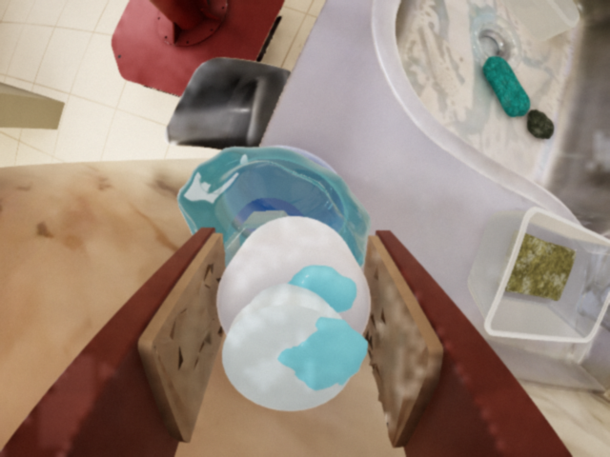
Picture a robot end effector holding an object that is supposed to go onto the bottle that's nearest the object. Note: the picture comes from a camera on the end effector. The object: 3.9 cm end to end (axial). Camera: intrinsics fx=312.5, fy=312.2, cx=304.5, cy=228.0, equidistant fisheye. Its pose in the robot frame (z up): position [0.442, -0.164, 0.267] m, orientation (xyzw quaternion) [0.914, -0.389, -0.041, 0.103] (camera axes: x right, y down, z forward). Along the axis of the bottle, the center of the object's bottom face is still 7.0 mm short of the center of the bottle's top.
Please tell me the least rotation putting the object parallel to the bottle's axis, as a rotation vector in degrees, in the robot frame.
[1, -2, 0]

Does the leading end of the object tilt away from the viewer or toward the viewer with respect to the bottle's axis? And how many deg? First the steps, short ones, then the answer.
If it were straight, the object would be seen about 22° from end-on
It's seen about 19° from end-on
Its rear end leans 22 - 19 = 3° toward the viewer, so its leading end points away from the viewer
Final answer: Away, 3°

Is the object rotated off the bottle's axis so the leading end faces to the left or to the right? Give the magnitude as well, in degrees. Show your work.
Leading end at [294, 276]
30 mm back along its center line: [292, 335]
If it were straight, that would be at [290, 341]
The difference has a component of 0.0 px to the right
At about 5.99 px/mm, that's 0.0 / 5.99 = 0.0 mm
Its rear end leans asin(0.0 / 30) = 0° that way
Final answer: 0°

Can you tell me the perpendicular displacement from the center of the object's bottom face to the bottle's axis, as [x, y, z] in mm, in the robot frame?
[-5.9, 6.8, 0.0]

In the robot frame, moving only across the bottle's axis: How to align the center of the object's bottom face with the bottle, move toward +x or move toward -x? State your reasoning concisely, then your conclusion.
Move to the right ≈ -8.9 mm, along [0.52, -0.86, 0.00]
Move away from the viewer ≈ 1.5 mm, along [-0.86, -0.52, 0.00]
x: -8.9 × 0.52 + 1.5 × -0.86 = -5.9 mm
Final answer: -x

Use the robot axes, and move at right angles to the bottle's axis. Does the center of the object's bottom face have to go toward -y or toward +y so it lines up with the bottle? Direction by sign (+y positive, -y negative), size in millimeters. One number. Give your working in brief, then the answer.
Move to the right ≈ -8.9 mm, along [0.52, -0.86, 0.00]
Move away from the viewer ≈ 1.5 mm, along [-0.86, -0.52, 0.00]
y: -8.9 × -0.86 + 1.5 × -0.52 = 6.9 mm
Final answer: 6.9

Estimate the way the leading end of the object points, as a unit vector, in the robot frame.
[-0.04, -0.02, -1.00]

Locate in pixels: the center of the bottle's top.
[263, 265]

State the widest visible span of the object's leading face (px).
120 px

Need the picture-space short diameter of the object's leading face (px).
112 px

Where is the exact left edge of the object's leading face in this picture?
[235, 263]

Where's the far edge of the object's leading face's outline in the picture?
[282, 328]

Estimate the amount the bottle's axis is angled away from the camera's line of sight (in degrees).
21°

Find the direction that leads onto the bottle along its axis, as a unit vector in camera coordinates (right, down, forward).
[-0.01, -0.22, 0.98]

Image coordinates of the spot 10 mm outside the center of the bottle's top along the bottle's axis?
[258, 278]

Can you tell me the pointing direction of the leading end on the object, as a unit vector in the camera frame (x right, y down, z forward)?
[-0.02, -0.18, 0.98]

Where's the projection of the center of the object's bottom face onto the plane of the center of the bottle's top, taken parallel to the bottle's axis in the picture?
[295, 267]
